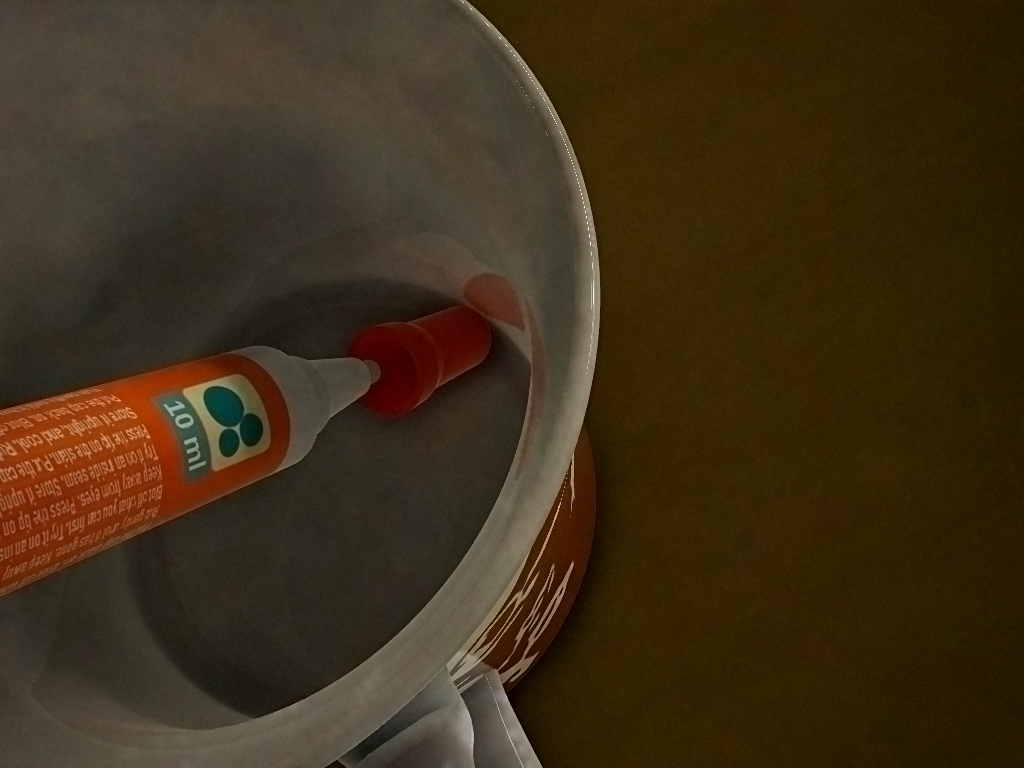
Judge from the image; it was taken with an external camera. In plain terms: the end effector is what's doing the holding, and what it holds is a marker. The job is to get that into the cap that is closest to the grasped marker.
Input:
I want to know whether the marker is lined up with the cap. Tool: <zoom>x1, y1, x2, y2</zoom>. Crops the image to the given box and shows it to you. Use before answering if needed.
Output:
<zoom>260, 220, 490, 450</zoom>
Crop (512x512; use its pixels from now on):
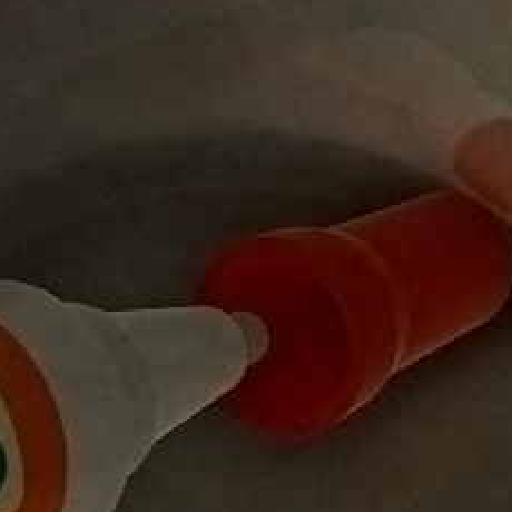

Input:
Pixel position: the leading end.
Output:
(252, 334)

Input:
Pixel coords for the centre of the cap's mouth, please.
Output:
(275, 338)

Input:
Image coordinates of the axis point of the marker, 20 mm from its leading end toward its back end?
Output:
(70, 398)

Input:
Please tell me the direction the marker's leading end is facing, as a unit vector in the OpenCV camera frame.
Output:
[0.42, -0.21, 0.88]

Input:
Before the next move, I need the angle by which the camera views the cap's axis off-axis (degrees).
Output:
38°

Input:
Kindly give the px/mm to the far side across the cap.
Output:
10.9

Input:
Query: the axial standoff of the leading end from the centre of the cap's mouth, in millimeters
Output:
4.4 mm

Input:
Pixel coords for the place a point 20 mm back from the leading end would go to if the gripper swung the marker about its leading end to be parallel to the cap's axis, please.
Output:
(68, 417)

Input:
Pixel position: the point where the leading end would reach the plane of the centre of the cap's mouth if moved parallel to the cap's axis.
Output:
(287, 319)

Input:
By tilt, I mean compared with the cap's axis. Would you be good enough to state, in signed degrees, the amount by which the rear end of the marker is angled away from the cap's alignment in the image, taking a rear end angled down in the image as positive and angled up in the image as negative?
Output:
-3°

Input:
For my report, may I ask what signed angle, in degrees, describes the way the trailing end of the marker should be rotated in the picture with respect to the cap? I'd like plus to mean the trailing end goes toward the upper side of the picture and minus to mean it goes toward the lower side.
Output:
-3°

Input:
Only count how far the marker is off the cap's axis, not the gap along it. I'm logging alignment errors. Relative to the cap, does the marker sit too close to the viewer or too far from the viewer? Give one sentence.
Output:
It sits too close to the viewer.

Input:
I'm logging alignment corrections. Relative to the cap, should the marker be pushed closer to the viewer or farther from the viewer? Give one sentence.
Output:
It should be pushed farther from the viewer.

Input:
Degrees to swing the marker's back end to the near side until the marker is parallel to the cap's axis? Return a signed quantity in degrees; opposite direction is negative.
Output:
-2

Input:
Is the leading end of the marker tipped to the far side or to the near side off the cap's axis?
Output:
far side

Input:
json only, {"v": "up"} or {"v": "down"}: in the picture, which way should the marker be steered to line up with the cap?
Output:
{"v": "down"}

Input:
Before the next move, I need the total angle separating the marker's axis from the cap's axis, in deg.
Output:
4°
